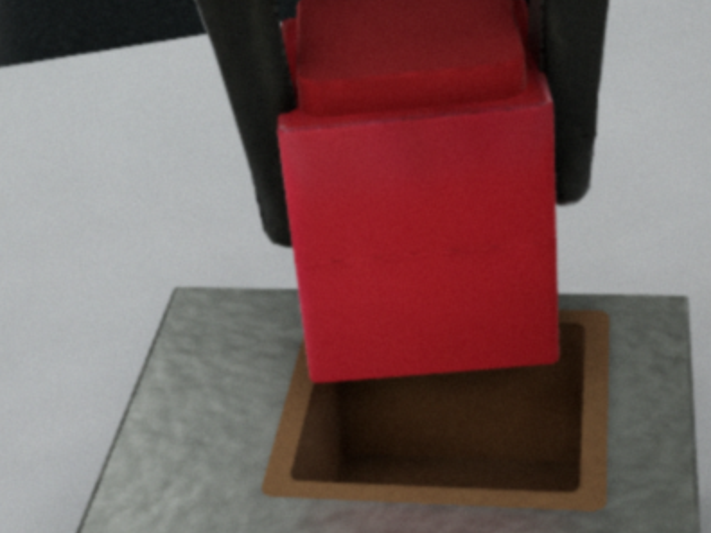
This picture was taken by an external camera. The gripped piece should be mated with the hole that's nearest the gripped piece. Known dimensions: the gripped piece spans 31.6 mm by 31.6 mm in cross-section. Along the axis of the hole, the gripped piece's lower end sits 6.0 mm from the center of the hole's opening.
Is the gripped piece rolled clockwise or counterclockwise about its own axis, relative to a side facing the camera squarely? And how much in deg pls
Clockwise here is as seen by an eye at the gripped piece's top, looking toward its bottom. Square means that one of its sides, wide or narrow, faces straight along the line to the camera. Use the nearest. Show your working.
Across its bottom, its midline runs from (309, 313) to (545, 293)
Square to the camera, that would run from (309, 312) to (545, 294)
So it's rolled about 1° counterclockwise
Answer: Counterclockwise, 1°
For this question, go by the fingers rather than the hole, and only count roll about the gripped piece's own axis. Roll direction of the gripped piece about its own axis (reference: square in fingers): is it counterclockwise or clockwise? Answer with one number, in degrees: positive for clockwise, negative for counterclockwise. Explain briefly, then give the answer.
Across its bottom, its midline runs from (309, 313) to (545, 293)
Square in the fingers, that would run from (310, 320) to (543, 286)
So it's rolled about 6° clockwise
Answer: 6
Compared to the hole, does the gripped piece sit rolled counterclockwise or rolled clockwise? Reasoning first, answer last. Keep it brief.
Across its bottom, its midline runs from (309, 313) to (545, 293)
Matched to the hole, that would run from (311, 303) to (546, 303)
So it's rolled about 9° counterclockwise
Answer: Counterclockwise
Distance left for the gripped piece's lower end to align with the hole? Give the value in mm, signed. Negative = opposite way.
-1.7
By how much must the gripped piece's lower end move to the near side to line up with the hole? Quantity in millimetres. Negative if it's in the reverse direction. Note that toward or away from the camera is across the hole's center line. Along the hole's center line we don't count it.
13.1
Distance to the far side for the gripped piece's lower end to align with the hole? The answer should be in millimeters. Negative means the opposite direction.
-13.1
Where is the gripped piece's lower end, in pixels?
(426, 303)
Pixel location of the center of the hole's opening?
(444, 398)
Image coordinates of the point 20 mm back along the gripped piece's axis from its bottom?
(416, 174)
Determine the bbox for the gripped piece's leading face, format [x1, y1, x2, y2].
[309, 231, 560, 384]
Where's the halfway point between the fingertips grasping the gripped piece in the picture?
(425, 220)
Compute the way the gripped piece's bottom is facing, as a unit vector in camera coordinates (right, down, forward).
[0.12, 0.82, 0.56]
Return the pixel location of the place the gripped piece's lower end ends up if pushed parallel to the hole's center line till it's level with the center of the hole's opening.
(428, 339)
